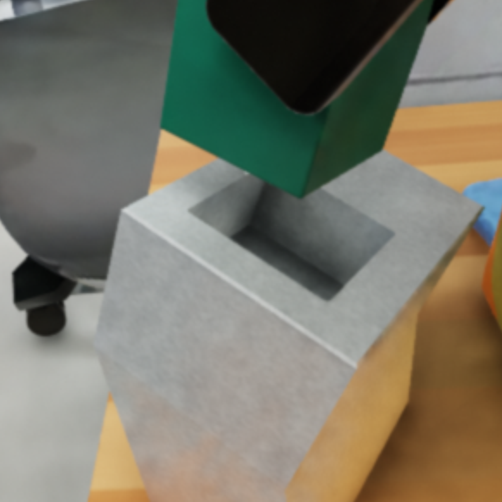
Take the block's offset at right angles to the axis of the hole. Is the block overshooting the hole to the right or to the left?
left

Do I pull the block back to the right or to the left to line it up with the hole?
right

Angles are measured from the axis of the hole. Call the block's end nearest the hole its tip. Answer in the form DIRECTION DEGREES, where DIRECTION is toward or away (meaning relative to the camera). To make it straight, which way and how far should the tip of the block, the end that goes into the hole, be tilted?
away 2.9

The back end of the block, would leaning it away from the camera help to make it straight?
No

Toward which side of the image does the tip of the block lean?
Right

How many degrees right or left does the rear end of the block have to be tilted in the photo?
5.9° right.

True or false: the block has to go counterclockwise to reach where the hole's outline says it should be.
True.

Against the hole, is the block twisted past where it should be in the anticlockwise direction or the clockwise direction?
clockwise

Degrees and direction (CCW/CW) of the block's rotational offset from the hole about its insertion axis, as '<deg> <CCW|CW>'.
3.0 CW
